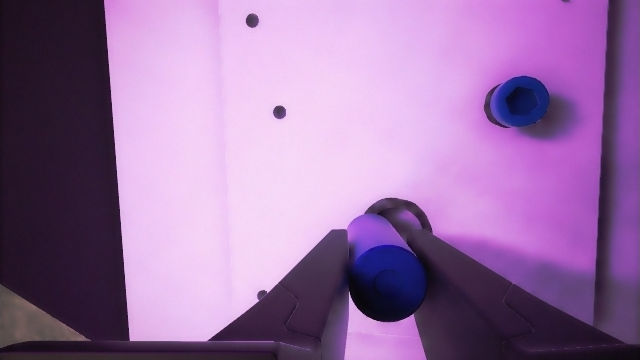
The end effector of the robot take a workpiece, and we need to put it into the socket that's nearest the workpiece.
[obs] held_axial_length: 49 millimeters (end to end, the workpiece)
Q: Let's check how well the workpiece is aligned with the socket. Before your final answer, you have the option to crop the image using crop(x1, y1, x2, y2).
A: crop(240, 150, 450, 360)
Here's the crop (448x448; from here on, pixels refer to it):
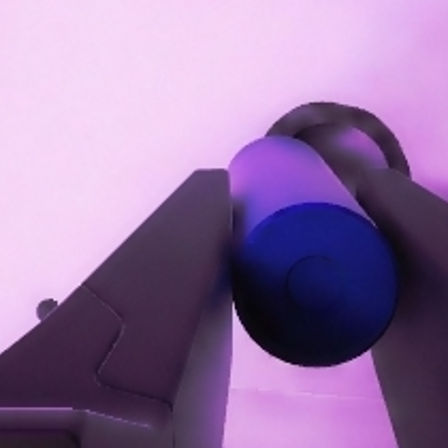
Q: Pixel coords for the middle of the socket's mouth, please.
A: (330, 179)
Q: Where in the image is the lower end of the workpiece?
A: (277, 188)
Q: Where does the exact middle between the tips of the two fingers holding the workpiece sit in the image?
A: (281, 210)
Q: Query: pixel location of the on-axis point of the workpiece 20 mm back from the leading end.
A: (288, 218)
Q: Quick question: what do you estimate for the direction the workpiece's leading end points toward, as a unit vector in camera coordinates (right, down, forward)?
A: [0.04, -0.05, 1.00]
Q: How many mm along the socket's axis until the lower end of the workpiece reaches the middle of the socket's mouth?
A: Can't tell exactly from nearly end-on: about 0 to 13 mm. A side view would settle it.
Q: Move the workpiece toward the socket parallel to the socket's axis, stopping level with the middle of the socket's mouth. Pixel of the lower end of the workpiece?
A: (278, 185)
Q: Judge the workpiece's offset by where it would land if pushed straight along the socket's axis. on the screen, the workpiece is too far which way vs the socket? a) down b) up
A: a
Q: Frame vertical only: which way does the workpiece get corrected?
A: Toward the top
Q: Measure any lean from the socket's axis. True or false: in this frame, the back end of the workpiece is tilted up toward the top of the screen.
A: True
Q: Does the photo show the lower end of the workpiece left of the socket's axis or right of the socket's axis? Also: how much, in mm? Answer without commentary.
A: 8 mm left
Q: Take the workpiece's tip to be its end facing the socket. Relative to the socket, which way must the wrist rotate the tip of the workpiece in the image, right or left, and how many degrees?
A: Right, 10.4 degrees
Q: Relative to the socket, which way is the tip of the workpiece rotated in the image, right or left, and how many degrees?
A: Left, 10.4 degrees
